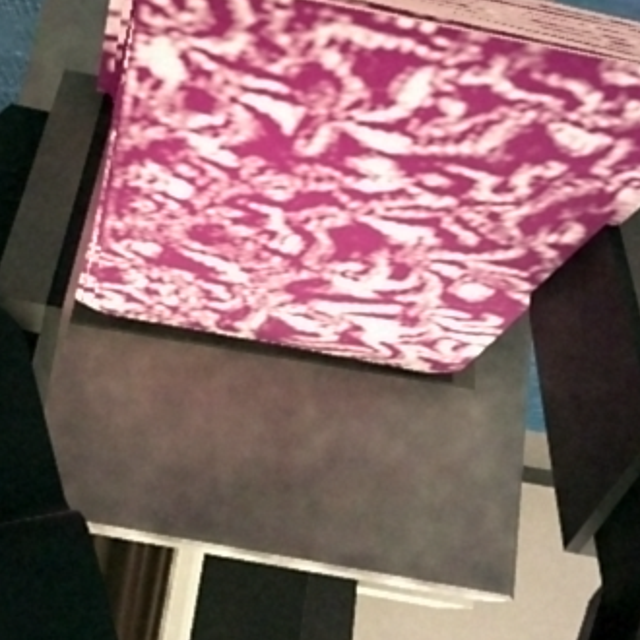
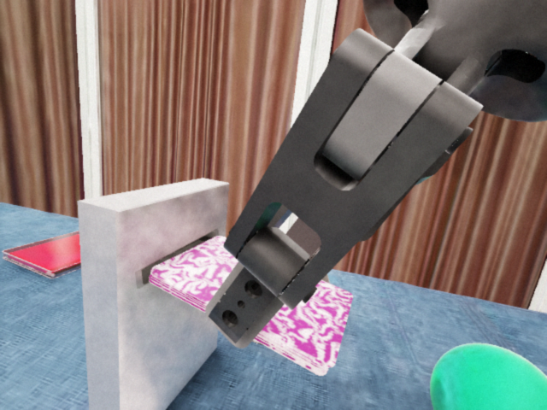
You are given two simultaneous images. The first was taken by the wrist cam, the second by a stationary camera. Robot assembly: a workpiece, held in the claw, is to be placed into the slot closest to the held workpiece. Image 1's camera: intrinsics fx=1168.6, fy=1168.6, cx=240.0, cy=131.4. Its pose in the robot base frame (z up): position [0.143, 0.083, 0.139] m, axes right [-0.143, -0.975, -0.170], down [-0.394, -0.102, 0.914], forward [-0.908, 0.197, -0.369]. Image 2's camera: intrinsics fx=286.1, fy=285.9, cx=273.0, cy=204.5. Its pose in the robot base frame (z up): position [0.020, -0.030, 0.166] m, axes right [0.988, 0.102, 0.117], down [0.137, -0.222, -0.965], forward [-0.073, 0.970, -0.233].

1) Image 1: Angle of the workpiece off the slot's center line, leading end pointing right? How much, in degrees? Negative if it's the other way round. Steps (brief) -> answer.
Leading end at (259, 324)
50 mm back along its center line: (341, 187)
If it were straight, that would be at (312, 238)
The difference has a component of 30.9 px right
At about 8.37 px/mm, that's 30.9 / 8.37 = 3.7 mm
Its back end leans asin(3.7 / 50) = 4° that way, so its leading end points left
=> -4
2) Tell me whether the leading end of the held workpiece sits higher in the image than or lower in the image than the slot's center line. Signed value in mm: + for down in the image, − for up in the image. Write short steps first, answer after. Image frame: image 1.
Leading end at (259, 324), slot at (256, 323)
Gap along the axis ≈ 1.6 mm
Pushed straight in, it lands at (258, 326)
Its miss has a component of 3.3 px down in the image
Scale that way ≈ 6.3 px/mm
Offset = 3.3 / 6.3 = 0.5 mm
=> 0.5
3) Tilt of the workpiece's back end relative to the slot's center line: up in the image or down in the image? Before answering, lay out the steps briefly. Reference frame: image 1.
Leading end at (259, 324)
50 mm back along its center line: (341, 187)
If it were straight, that would be at (312, 238)
The difference has a component of 53.5 px up in the image
At about 8.13 px/mm, that's 53.5 / 8.13 = 6.6 mm
Its back end leans asin(6.6 / 50) = 8° that way, so its leading end points down in the image
=> up
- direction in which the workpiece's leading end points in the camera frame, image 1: [-0.18, 0.47, 0.86]
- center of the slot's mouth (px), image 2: (186, 252)
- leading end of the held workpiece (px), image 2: (187, 252)
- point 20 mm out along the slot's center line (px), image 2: (217, 261)
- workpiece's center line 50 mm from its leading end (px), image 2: (267, 291)
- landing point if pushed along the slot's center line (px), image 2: (185, 252)
